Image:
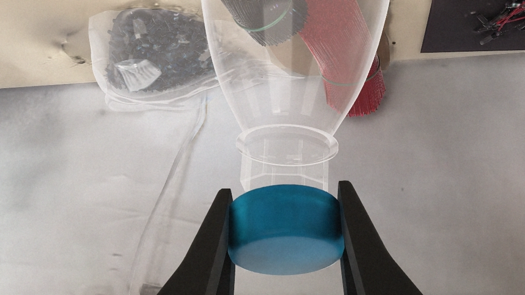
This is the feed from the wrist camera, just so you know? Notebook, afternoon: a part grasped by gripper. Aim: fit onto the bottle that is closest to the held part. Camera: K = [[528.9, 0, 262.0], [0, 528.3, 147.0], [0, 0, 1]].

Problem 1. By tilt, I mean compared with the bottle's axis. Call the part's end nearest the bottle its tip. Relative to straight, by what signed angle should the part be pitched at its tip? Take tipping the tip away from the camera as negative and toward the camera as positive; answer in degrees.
+11.2°
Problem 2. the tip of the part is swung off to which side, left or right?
left
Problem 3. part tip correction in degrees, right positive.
4.7
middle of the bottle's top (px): (284,187)
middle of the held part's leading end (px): (284,210)
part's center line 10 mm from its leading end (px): (285,242)
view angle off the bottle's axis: 72.6°
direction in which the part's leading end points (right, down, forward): [-0.02, -0.84, 0.54]
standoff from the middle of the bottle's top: 7.0 mm
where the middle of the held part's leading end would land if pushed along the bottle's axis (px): (285,187)
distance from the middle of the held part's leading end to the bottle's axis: 0.2 mm
